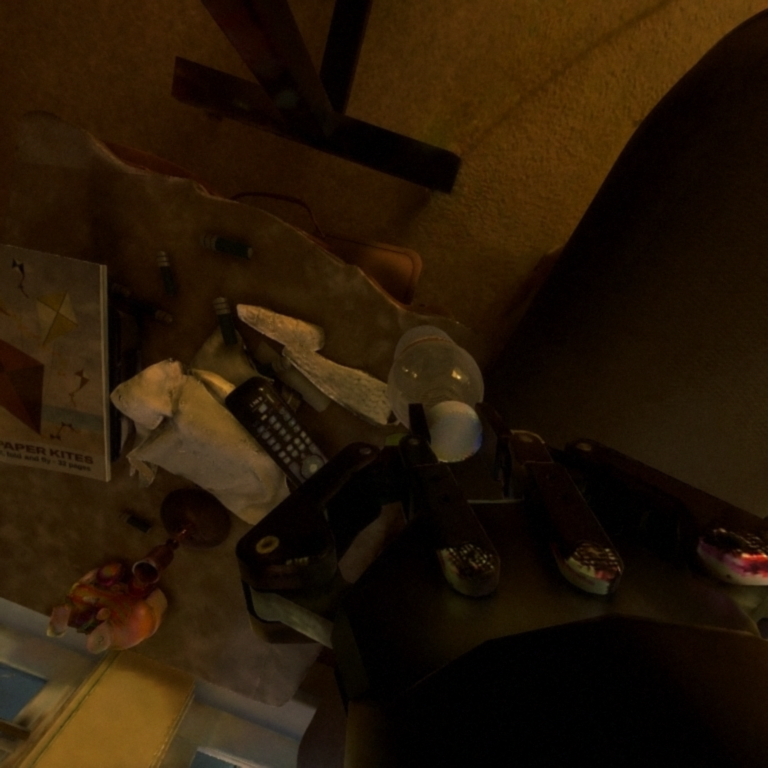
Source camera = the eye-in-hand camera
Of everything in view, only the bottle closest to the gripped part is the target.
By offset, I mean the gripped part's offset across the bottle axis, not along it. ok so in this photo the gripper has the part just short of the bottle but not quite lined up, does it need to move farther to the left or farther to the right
farther to the left
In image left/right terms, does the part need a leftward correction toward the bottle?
Yes
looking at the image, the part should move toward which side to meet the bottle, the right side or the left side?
the left side
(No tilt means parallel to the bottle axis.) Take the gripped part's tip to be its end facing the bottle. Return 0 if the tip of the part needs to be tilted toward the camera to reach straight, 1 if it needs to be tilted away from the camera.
1
